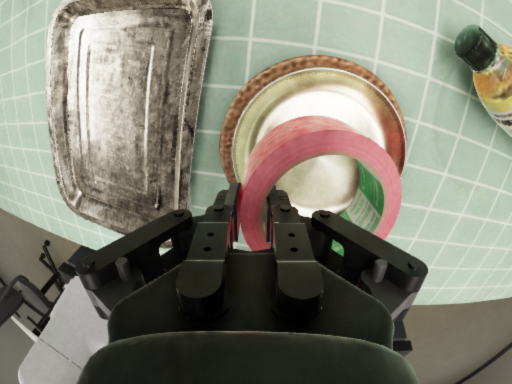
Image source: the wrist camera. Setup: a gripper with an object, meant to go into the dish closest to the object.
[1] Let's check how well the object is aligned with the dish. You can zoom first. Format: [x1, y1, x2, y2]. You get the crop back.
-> [130, 0, 440, 310]
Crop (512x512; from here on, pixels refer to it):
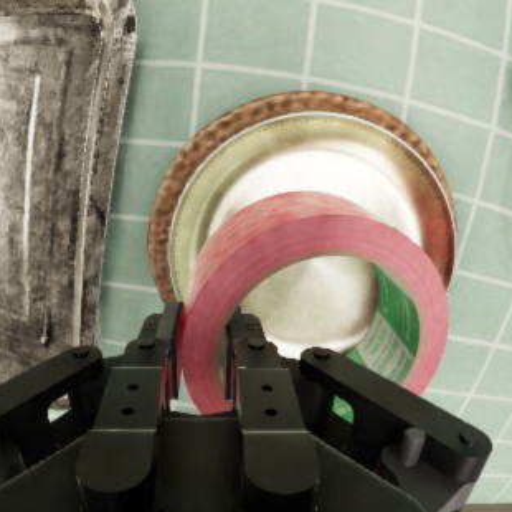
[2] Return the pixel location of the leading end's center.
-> x=300, y=304
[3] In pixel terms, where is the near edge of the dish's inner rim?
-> x=284, y=120
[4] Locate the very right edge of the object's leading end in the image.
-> x=404, y=277
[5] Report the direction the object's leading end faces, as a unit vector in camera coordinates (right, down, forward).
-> [0.00, -0.46, 0.89]
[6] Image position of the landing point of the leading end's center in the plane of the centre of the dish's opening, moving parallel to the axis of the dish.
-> x=299, y=294
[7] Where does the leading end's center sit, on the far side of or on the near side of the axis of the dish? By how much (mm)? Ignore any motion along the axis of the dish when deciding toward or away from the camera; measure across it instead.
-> 12 mm to the far side
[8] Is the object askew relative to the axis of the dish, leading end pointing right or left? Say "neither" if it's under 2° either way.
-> left
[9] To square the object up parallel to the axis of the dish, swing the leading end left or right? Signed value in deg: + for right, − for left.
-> 9
